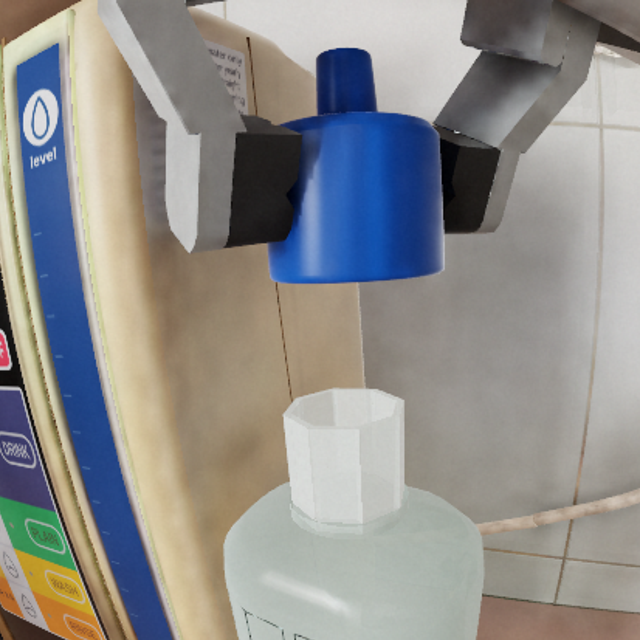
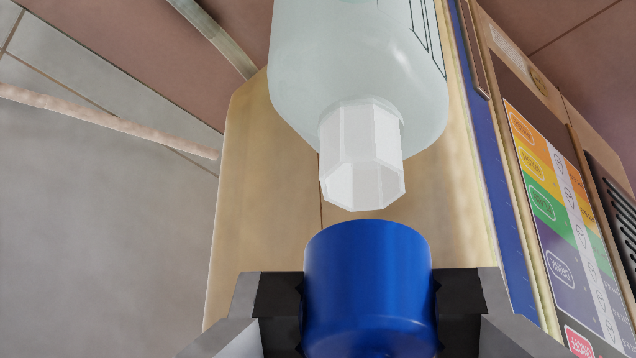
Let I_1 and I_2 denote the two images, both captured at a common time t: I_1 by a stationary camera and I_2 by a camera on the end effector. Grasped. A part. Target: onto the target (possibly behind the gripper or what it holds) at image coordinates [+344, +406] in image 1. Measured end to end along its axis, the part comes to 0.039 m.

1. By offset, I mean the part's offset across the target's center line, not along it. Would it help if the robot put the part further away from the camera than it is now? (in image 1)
Yes
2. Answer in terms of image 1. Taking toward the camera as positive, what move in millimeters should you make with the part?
-6.9 mm
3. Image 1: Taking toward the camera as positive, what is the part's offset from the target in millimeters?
6.9 mm
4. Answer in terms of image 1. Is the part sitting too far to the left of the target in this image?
No
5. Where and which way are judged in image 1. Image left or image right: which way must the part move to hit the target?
Image left
